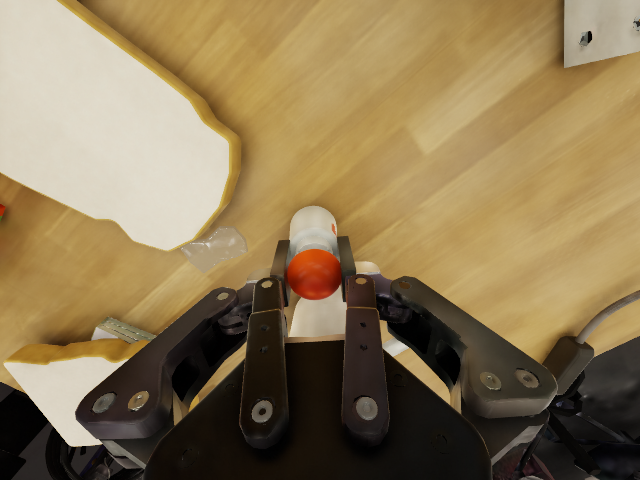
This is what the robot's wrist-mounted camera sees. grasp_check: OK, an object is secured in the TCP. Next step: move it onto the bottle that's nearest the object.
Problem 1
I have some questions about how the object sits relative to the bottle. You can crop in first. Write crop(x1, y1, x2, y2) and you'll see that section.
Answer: crop(250, 230, 350, 330)
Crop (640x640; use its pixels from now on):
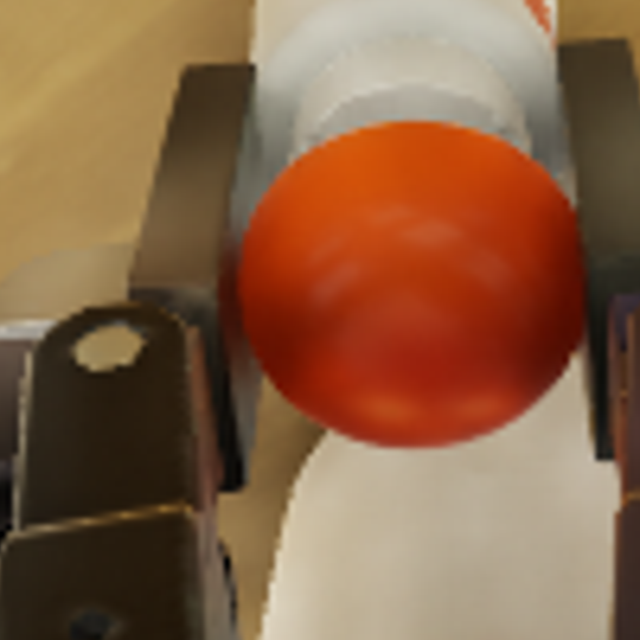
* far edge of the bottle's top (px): (415, 301)
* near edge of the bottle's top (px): (408, 82)
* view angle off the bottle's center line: 29.2°
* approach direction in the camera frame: [-0.04, -0.42, 0.91]
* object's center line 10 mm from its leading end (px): (414, 337)
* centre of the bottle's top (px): (411, 195)
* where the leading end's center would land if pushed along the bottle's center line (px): (413, 227)
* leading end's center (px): (414, 266)
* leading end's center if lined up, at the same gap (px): (412, 233)
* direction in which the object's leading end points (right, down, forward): [-0.02, -0.46, 0.89]
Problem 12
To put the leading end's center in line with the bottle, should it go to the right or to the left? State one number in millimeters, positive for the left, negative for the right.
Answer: 0.1
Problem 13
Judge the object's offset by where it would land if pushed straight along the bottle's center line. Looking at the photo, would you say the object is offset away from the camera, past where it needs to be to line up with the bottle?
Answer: Yes
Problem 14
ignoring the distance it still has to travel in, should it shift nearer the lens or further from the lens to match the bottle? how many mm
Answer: nearer the lens, 3.3 mm
